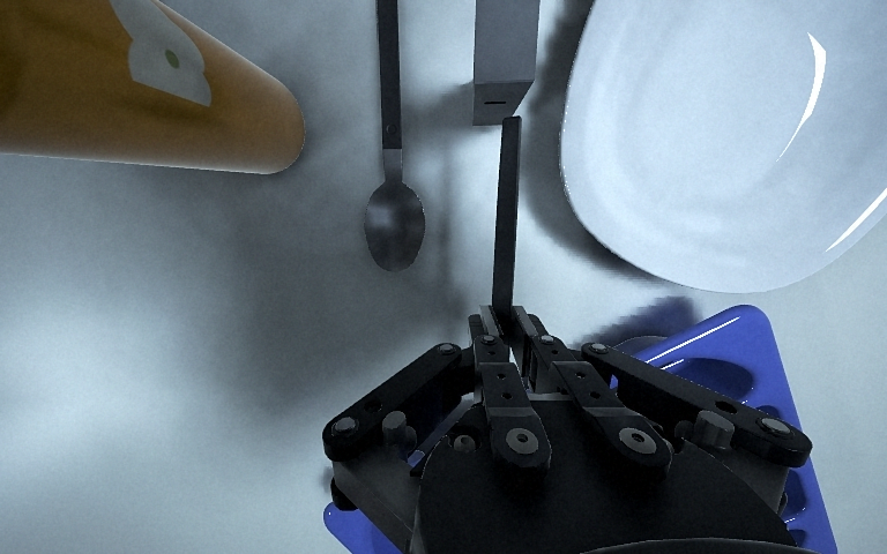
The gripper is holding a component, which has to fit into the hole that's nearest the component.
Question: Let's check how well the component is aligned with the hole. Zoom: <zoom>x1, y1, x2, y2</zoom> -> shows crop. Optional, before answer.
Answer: <zoom>460, 90, 580, 210</zoom>
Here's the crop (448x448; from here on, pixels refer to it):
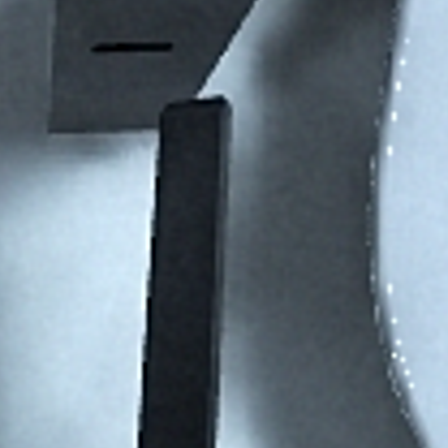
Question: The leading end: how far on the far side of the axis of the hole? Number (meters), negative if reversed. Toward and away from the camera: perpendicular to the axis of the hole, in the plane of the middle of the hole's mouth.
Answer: -0.0029
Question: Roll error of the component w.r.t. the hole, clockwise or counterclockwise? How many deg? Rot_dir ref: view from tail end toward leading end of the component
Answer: Counterclockwise, 28 degrees
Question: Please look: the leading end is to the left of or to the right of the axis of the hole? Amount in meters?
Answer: Right, 0.0079 m
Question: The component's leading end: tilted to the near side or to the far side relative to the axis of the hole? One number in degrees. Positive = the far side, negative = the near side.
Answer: 1
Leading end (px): (196, 99)
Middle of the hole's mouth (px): (133, 47)
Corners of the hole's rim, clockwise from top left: (92, 44), (177, 41), (173, 51), (91, 53)
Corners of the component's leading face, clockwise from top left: (159, 101), (226, 92), (234, 97), (168, 106)
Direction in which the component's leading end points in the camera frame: [0.00, -0.96, -0.28]
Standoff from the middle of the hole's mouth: 0.0067 m
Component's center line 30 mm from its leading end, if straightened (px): (183, 355)
